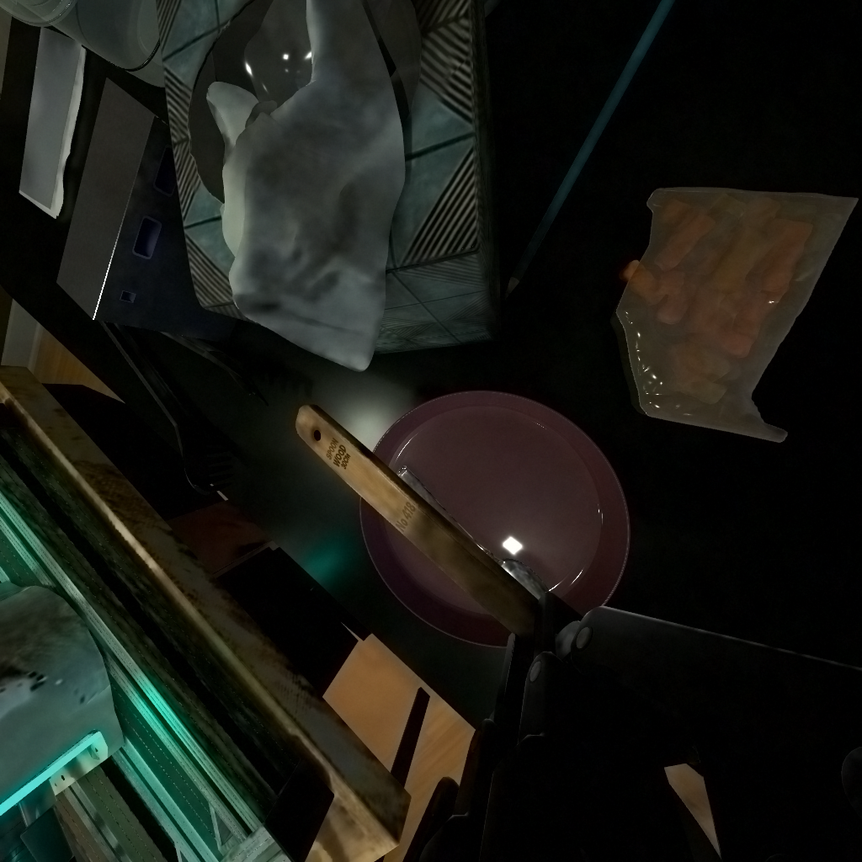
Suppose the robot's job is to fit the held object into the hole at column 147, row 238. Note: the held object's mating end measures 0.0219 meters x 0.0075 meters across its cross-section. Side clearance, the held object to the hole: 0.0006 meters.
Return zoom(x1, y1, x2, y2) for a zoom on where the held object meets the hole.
zoom(20, 110, 470, 560)
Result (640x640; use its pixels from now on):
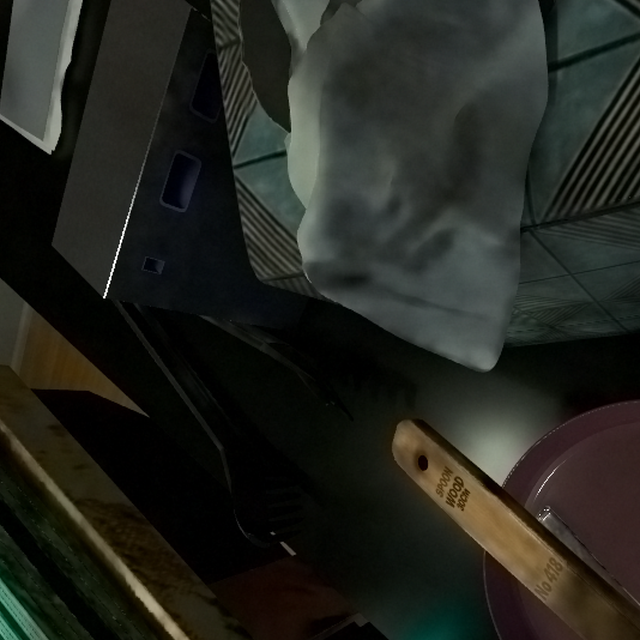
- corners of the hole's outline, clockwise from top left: (176, 151), (200, 163), (184, 210), (160, 201)
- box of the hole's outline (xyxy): [160, 151, 200, 210]
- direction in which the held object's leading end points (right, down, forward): [-0.74, -0.54, 0.39]
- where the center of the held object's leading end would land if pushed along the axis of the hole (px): (176, 225)
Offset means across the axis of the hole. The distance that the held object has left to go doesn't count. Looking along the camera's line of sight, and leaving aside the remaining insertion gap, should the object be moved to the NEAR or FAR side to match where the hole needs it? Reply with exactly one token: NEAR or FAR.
NEAR
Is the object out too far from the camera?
Yes
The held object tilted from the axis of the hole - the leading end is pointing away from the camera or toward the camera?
away
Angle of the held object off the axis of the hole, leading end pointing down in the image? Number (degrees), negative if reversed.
1
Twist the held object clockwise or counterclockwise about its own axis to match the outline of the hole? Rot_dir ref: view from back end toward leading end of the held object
clockwise
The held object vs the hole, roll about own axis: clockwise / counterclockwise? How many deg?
counterclockwise, 9 degrees
